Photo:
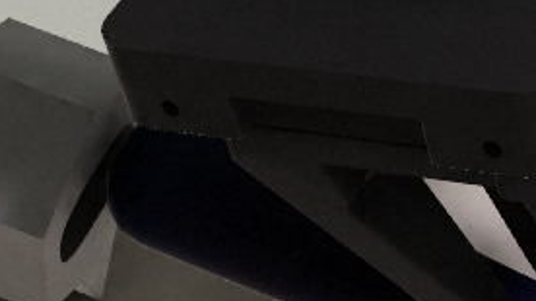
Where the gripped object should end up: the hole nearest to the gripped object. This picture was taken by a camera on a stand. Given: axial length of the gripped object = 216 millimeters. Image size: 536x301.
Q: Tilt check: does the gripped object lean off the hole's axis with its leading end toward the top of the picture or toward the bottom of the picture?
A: Up
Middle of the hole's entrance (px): (97, 191)
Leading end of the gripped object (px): (120, 152)
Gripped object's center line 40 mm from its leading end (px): (342, 253)
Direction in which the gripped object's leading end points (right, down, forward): [-0.90, -0.41, 0.14]
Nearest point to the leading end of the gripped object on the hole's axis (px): (104, 194)
